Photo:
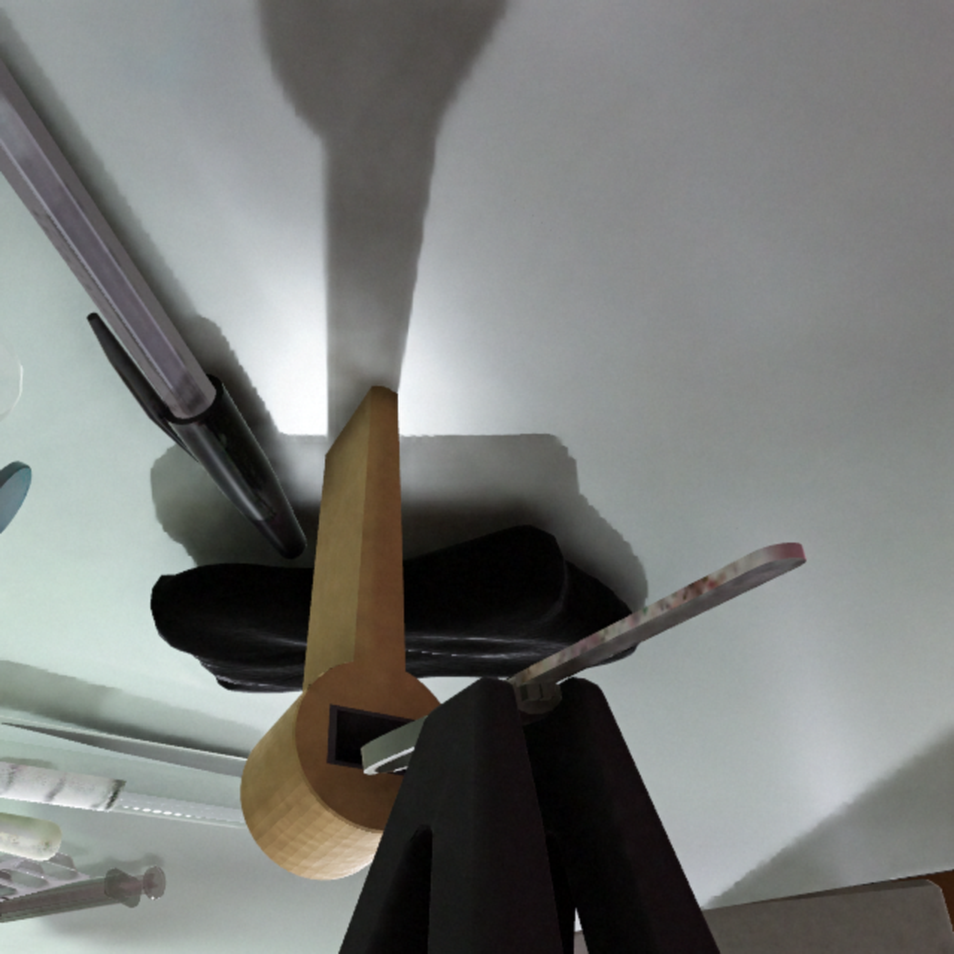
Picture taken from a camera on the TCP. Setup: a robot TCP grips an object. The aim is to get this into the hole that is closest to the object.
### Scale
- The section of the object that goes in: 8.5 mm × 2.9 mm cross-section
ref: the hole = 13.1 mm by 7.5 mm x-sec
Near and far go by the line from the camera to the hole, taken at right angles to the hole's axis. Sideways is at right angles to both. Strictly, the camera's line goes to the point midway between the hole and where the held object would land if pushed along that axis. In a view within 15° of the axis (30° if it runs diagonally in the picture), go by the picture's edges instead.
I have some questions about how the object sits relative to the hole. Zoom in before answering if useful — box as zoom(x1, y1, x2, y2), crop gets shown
zoom(230, 660, 440, 870)
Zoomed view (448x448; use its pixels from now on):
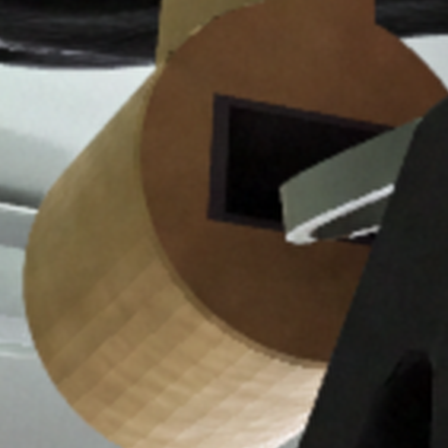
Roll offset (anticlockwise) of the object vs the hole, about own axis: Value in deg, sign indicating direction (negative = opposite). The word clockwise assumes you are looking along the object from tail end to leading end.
13.2
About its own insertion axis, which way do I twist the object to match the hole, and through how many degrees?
Clockwise, through 13.2 degrees.
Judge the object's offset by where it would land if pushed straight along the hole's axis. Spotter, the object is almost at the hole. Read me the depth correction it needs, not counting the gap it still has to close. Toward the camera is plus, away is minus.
-5.9 mm
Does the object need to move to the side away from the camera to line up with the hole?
Yes
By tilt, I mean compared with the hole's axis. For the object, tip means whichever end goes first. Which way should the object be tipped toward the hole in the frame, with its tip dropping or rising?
dropping
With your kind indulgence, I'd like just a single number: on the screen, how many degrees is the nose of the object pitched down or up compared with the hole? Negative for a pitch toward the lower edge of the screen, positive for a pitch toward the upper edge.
+6.2°
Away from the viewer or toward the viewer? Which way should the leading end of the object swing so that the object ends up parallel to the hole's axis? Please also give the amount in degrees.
Toward, 8.1 degrees
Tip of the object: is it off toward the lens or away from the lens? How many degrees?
Away from the lens, 8.1°
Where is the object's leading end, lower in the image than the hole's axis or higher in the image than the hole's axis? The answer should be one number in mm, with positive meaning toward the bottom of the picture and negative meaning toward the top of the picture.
2.0
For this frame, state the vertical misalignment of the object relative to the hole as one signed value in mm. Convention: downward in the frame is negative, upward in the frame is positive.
-2.0 mm
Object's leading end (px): (315,217)
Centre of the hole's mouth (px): (318,174)
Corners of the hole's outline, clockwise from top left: (229,105), (407,138), (407,242), (224,212)
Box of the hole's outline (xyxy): [224, 105, 407, 242]
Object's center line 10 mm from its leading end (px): (379,187)
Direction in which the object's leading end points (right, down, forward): [-0.45, 0.39, 0.80]
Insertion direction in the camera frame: [-0.47, 0.54, 0.70]
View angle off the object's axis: 24.4 degrees
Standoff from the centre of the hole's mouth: 5.8 mm
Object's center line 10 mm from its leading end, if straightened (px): (383,158)
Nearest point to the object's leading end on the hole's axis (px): (354,141)
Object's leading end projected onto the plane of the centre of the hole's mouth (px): (279,249)
